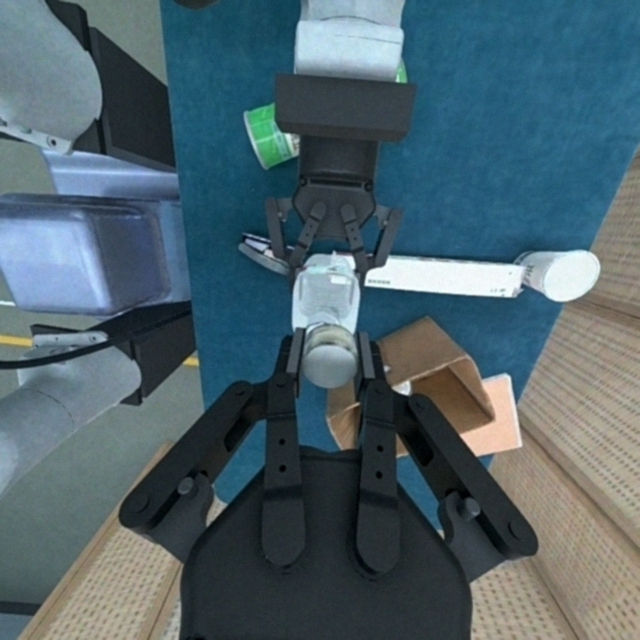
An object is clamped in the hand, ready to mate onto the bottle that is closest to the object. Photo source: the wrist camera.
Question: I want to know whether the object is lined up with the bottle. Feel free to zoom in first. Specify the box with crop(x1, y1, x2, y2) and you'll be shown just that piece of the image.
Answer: crop(280, 270, 400, 390)
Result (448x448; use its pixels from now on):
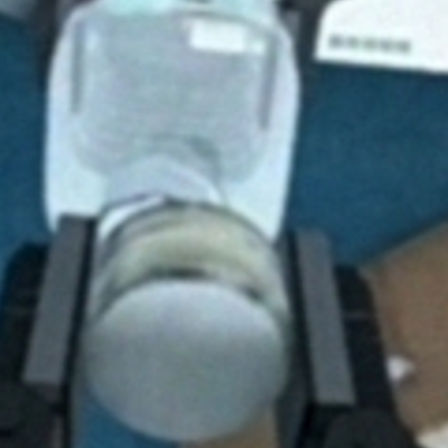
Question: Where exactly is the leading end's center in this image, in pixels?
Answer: x=185, y=286
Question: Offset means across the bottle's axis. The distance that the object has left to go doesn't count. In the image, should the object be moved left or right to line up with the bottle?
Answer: Left
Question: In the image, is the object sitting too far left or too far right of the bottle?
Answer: Right
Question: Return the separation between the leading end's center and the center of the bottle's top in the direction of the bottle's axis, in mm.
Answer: 10.2 mm
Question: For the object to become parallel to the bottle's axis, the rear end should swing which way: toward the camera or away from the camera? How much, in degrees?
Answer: Toward, 3°
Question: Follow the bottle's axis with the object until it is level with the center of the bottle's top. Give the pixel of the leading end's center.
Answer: x=185, y=259
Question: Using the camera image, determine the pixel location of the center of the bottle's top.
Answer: x=152, y=258
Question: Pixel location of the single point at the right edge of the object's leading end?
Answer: x=282, y=290
